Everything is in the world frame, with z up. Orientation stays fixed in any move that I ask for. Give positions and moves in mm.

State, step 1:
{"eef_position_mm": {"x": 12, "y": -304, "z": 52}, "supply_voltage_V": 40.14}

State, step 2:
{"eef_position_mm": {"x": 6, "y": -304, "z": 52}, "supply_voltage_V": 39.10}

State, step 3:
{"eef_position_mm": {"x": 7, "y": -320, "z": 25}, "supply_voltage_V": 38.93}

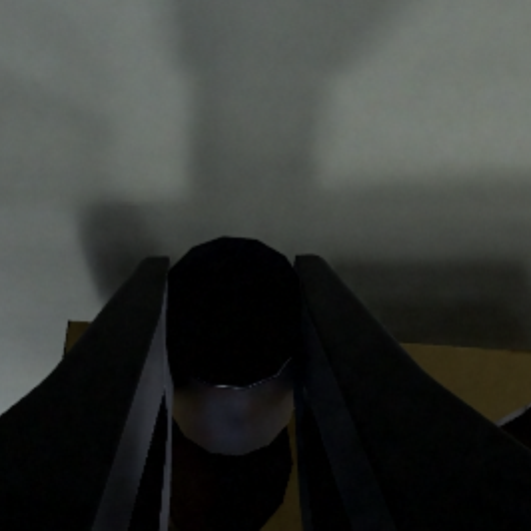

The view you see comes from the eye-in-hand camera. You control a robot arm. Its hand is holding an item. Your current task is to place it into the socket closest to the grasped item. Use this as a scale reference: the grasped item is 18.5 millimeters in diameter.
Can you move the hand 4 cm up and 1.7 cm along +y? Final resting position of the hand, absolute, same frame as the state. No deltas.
{"x": 7, "y": -303, "z": 65}

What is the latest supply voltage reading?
38.93 V
